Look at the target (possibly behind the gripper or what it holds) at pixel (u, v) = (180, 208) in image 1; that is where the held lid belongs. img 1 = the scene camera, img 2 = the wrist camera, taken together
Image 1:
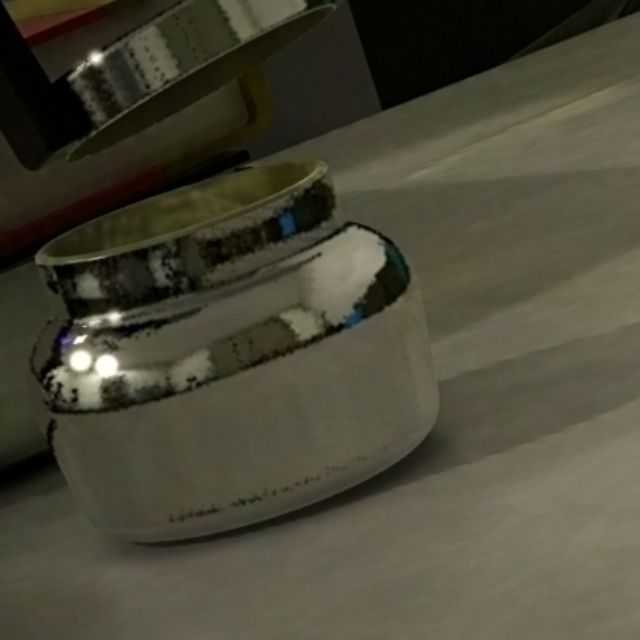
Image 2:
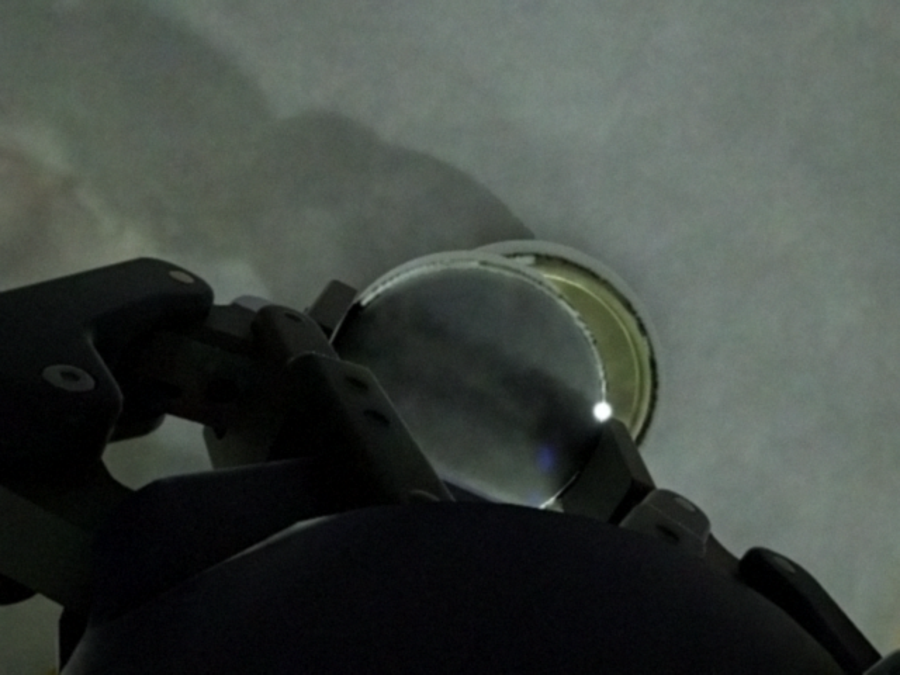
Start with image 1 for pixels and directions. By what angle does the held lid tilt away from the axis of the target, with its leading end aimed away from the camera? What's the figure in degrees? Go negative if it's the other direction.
-11
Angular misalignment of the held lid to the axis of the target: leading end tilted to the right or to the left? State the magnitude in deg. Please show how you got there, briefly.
Leading end at [201, 83]
10 mm back along its center line: [176, 40]
If it were straight, that would be at [186, 36]
The difference has a component of 10.4 px to the left
At about 4.96 px/mm, that's 10.4 / 4.96 = 2.1 mm
Its tail end leans asin(2.1 / 10) = 12° that way, so its leading end points to the right
=> Right, 12°
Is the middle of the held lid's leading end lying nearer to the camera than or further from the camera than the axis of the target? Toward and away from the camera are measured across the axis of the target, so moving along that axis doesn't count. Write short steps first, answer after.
Leading end at [201, 83], target at [180, 208]
Gap along the axis ≈ 20.9 mm
Pushed straight on, it lands at [233, 181]
Its miss has a component of 9.5 px further from the camera
Scale that way ≈ 0.67 px/mm
Offset = 9.5 / 0.67 = 14.2 mm
=> Further
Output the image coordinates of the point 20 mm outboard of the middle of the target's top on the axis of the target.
[148, 113]
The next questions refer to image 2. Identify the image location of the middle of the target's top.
[533, 380]
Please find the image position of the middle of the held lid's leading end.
[462, 385]
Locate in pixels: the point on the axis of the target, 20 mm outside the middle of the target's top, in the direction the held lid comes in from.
[541, 382]
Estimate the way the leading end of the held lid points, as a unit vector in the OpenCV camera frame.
[0.01, -0.26, 0.97]
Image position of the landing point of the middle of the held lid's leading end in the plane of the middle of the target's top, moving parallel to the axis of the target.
[462, 383]
